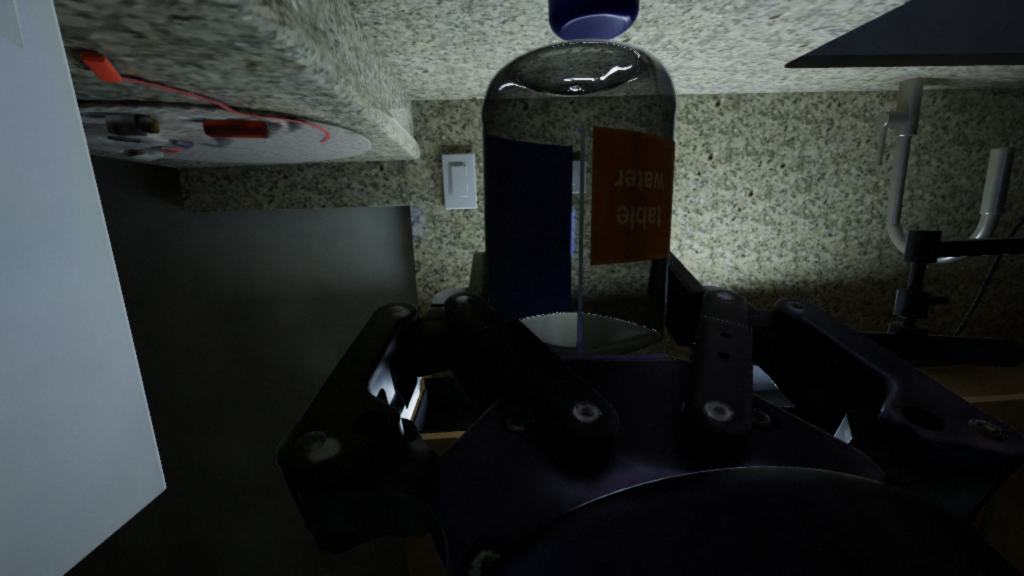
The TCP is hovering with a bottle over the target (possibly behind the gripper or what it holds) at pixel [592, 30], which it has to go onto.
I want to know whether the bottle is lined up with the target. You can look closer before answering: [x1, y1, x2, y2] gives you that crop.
[450, 0, 890, 440]
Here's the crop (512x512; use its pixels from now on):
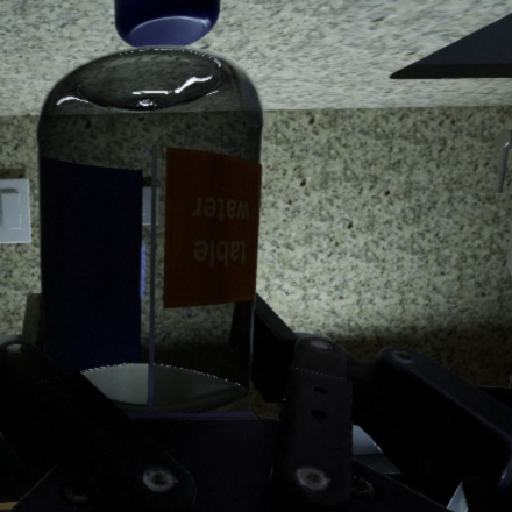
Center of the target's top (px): (166, 35)
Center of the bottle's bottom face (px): (147, 81)
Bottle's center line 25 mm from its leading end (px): (146, 165)
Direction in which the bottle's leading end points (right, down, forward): [-0.01, -0.99, -0.17]
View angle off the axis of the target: 68°
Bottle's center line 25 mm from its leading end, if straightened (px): (147, 165)
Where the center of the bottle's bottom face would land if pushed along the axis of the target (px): (147, 40)

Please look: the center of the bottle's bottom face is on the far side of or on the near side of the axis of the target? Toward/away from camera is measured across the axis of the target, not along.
Far side

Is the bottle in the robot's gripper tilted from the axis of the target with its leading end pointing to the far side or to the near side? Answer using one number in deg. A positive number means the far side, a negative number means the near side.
1

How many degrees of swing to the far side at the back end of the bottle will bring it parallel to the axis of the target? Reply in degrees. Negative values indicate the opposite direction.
1

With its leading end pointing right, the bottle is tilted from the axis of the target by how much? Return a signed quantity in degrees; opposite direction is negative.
1

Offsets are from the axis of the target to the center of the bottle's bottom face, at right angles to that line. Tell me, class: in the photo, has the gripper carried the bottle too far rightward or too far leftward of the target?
It has carried it too far leftward.

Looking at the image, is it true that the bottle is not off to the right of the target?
Yes
